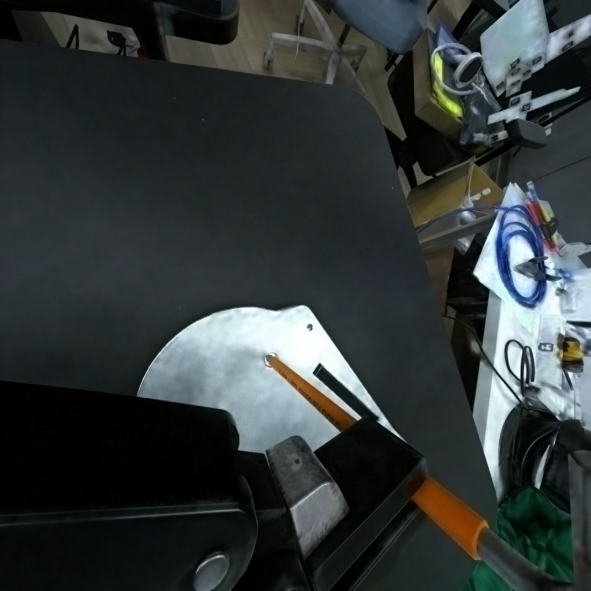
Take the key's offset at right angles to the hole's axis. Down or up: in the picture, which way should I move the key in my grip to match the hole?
down
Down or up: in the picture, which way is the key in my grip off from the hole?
up
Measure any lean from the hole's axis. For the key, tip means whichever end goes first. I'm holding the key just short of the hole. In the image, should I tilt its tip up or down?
Down
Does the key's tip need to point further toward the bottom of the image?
Yes
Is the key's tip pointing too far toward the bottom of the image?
No
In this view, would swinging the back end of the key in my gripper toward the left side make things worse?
No
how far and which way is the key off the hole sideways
3.2 mm left
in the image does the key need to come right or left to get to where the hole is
right
